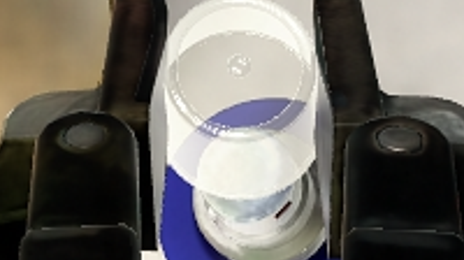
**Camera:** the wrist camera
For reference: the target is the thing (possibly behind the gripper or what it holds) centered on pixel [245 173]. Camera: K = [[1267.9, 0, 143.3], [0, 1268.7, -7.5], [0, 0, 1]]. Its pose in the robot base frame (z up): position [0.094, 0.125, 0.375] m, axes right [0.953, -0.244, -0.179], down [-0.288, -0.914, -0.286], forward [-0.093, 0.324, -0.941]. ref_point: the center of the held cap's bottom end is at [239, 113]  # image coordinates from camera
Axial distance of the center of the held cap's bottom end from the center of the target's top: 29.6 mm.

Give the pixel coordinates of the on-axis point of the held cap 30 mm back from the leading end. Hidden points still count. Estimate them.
[239, 70]

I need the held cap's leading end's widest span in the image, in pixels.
173 px

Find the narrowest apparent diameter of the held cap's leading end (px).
169 px

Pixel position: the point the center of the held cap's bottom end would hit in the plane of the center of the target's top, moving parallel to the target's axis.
[257, 145]

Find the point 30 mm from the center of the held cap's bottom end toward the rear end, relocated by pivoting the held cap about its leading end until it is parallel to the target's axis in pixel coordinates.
[216, 70]

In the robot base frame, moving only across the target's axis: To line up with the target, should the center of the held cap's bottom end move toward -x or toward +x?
-x

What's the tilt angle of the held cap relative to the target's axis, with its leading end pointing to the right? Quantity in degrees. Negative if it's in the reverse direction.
-6.0

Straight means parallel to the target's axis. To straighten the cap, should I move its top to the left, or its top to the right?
Top to the left

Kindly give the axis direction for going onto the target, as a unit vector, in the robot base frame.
[0.00, 0.00, -1.00]

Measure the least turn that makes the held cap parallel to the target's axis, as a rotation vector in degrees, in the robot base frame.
[-2, -6, 0]

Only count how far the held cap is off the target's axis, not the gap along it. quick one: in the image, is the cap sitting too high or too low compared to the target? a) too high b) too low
a

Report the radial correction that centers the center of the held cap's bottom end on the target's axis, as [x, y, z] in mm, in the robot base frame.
[-3.5, -4.3, 0.0]

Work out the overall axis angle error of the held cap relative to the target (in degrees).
6.0°
